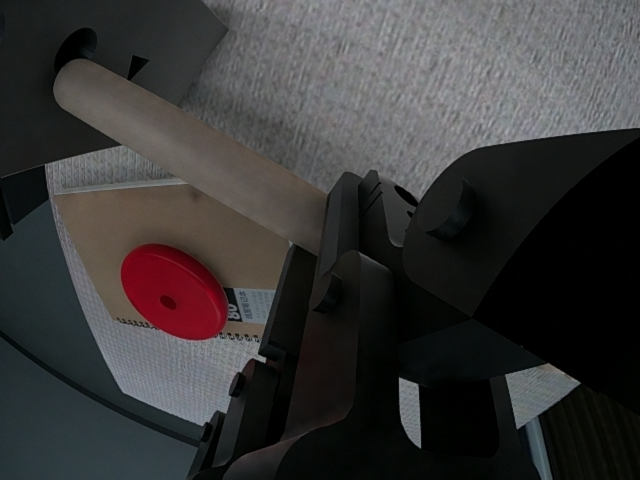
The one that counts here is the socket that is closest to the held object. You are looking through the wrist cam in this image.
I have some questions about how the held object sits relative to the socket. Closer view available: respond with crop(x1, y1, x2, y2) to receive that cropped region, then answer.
crop(0, 0, 250, 250)
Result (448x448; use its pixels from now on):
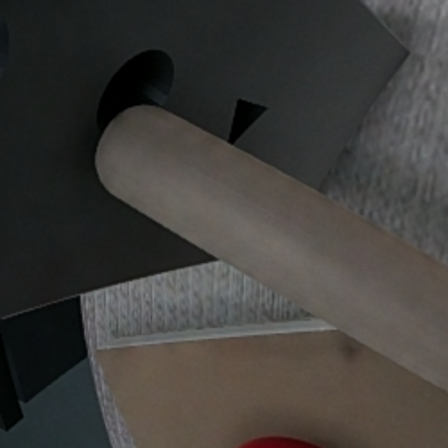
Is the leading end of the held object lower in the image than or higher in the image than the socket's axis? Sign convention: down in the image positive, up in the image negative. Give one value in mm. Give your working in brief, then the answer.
Leading end at (118, 141), socket at (136, 96)
Gap along the axis ≈ 1.6 mm
Pushed straight in, it lands at (113, 137)
Its miss has a component of 46.4 px down in the image
Scale that way ≈ 6.47 px/mm
Offset = 46.4 / 6.47 = 7.2 mm
=> 7.2
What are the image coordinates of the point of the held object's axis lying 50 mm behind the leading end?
(367, 274)
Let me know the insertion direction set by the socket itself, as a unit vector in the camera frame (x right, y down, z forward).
[-0.80, -0.55, -0.24]
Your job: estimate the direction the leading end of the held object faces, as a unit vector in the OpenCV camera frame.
[-0.85, -0.47, -0.22]
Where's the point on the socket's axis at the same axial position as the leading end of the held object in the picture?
(142, 100)
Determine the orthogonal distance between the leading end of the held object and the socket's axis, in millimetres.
7.3 mm
